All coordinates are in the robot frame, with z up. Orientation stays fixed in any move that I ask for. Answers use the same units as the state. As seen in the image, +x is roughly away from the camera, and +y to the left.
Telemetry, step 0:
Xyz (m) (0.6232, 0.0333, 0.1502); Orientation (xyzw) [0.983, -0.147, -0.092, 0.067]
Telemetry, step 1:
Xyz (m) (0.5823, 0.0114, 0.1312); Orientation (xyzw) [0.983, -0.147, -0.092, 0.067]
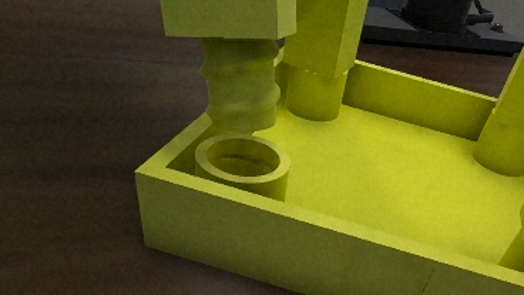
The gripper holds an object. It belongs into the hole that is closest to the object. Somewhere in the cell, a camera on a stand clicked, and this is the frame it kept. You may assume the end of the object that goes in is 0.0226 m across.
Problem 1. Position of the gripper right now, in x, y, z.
(0.5823, 0.0114, 0.1312)
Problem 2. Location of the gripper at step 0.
(0.6232, 0.0333, 0.1502)
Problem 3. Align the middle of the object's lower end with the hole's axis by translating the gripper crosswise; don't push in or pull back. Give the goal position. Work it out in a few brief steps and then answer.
Now at (0.5823, 0.0114, 0.1312)
Move by (0.0005, -0.0005, 0.0000)
x: 0.5823 + 0.0005 = 0.5828
y: 0.0114 - 0.0005 = 0.0109
z: 0.1312 + 0.0000 = 0.1312
=> (0.5828, 0.0109, 0.1312)
